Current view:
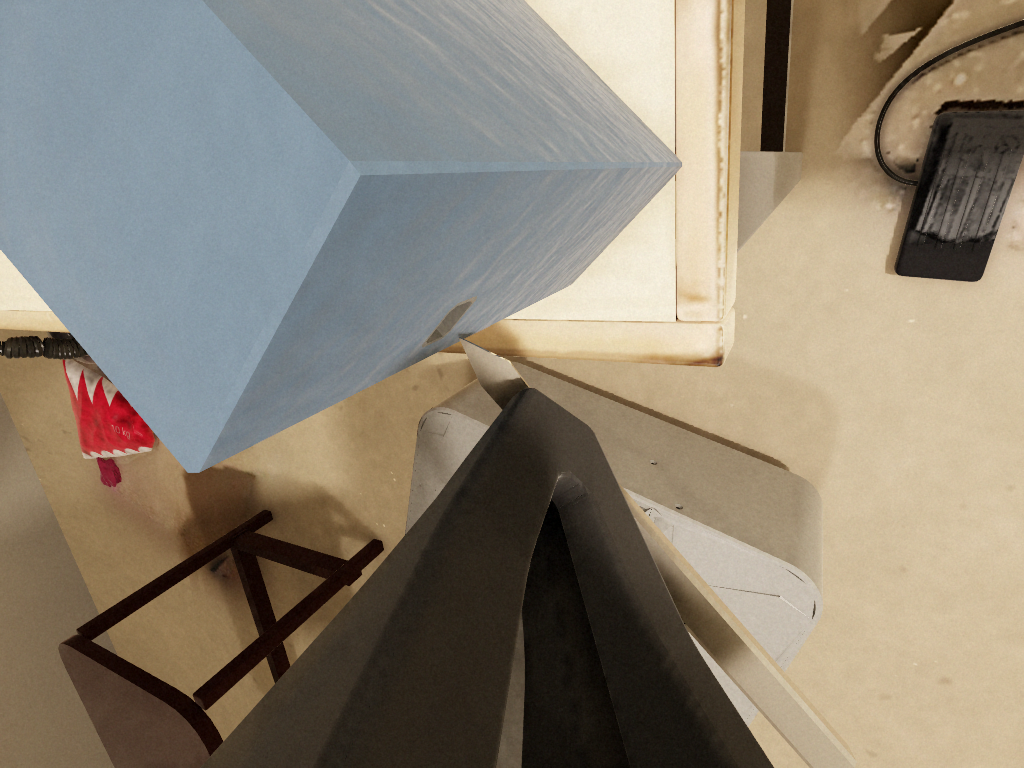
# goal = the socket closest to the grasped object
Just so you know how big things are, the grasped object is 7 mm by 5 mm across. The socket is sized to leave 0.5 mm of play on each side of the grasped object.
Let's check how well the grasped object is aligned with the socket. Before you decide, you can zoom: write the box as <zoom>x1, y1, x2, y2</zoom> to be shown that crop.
<zoom>370, 270, 530, 430</zoom>
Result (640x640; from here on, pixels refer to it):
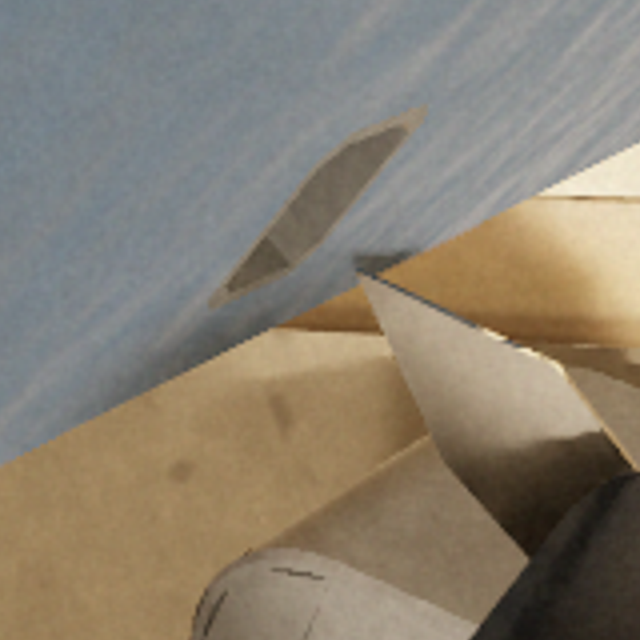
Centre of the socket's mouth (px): (317, 208)
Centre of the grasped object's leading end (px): (359, 267)
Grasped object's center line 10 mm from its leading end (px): (527, 458)
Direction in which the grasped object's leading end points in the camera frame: [-0.66, -0.75, -0.10]
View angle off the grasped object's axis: 88.4°
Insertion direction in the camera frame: [-0.67, -0.74, 0.07]
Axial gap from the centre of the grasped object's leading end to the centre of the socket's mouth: 1.0 mm
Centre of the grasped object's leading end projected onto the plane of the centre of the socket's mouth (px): (342, 248)
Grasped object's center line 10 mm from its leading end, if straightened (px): (530, 455)
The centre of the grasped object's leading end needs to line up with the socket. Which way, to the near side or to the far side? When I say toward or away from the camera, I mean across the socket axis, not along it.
Near side
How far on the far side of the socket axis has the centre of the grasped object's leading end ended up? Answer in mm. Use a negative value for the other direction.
7.9
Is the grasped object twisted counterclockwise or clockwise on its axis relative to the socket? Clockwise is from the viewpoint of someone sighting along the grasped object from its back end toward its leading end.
Clockwise
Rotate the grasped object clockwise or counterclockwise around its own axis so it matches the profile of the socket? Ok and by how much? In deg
19.1° counterclockwise
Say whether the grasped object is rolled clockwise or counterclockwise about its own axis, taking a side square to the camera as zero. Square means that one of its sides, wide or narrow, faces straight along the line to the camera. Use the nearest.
Counterclockwise
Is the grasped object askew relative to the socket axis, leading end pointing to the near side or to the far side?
Near side
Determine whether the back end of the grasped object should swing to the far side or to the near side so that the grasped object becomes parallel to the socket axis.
Near side
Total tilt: 9.8°
